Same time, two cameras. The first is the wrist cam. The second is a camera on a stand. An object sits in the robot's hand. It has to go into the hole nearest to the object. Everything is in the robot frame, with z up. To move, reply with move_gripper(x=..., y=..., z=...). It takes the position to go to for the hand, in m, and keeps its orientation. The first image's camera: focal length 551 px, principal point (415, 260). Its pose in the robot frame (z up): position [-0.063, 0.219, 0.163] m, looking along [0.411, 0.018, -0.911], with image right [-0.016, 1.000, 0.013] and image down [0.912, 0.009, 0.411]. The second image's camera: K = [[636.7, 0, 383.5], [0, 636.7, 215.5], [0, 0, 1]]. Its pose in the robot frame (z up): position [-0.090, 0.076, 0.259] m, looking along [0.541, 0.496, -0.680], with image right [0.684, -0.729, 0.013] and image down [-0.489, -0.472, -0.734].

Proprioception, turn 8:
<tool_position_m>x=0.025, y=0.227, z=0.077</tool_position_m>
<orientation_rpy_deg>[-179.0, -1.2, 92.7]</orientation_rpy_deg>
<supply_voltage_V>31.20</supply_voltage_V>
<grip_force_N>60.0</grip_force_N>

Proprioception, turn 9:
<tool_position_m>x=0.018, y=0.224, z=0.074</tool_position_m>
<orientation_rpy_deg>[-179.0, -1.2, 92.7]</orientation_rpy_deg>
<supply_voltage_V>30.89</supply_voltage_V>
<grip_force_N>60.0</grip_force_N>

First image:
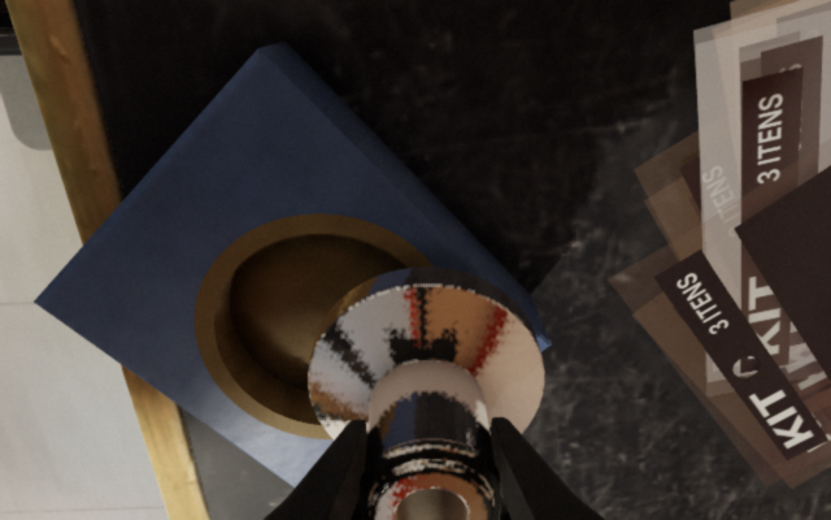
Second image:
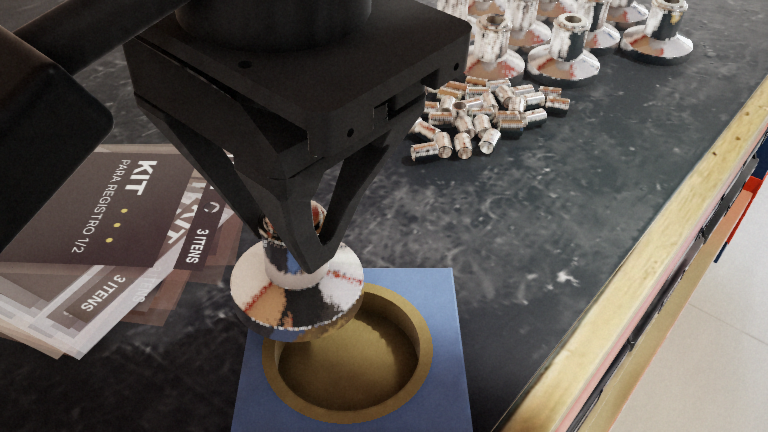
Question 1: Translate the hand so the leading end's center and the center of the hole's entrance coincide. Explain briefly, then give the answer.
Now at x=0.018, y=0.224, z=0.074
Move by x=0.003, y=-0.027, z=-0.018
x: 0.018 + 0.003 = 0.021
y: 0.224 - 0.027 = 0.197
z: 0.074 - 0.018 = 0.056
=> move_gripper(x=0.021, y=0.197, z=0.056)
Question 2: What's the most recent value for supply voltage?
30.89 V
